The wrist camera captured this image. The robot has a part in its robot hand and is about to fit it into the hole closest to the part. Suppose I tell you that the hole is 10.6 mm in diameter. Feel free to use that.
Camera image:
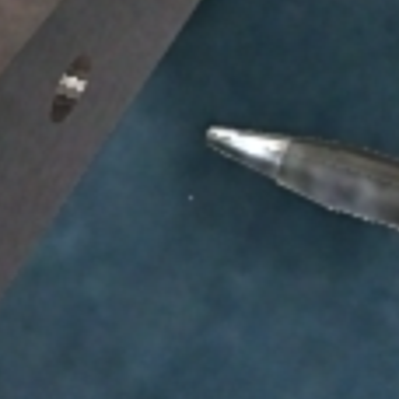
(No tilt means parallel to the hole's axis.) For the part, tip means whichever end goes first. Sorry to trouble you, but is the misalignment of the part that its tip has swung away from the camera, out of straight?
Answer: Yes
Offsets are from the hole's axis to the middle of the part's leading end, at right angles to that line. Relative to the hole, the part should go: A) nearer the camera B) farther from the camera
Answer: A
